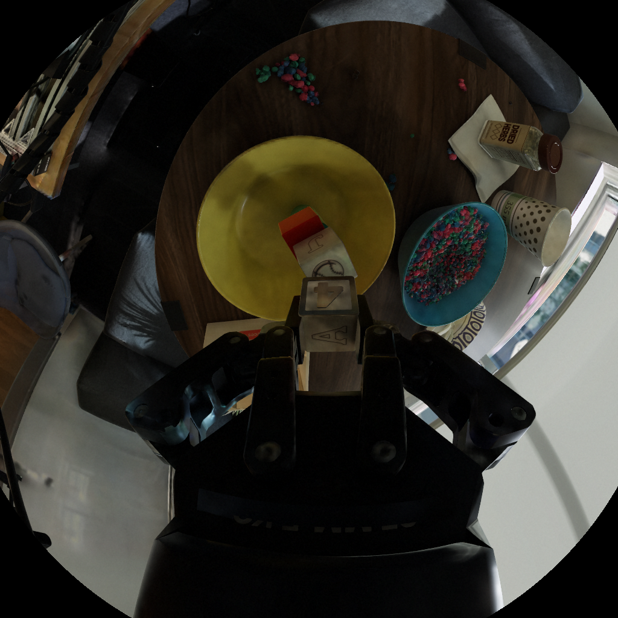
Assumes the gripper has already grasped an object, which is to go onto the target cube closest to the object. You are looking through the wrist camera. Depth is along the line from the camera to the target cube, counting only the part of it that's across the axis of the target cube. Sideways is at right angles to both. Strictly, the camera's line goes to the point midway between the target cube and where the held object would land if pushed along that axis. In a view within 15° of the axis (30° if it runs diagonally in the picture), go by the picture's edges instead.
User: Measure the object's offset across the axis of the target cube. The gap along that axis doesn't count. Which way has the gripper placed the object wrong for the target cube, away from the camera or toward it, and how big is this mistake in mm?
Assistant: Away from the camera, 5.9 mm.
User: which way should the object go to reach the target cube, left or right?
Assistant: right
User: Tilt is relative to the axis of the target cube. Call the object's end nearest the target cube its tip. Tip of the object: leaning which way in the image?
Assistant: Right
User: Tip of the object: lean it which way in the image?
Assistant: Left
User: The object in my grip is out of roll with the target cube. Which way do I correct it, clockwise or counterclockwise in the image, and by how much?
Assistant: Counterclockwise, by 20.5°.
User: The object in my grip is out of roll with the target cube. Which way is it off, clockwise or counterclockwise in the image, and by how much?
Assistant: Clockwise, by 20.5°.
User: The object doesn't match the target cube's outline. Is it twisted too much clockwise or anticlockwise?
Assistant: clockwise
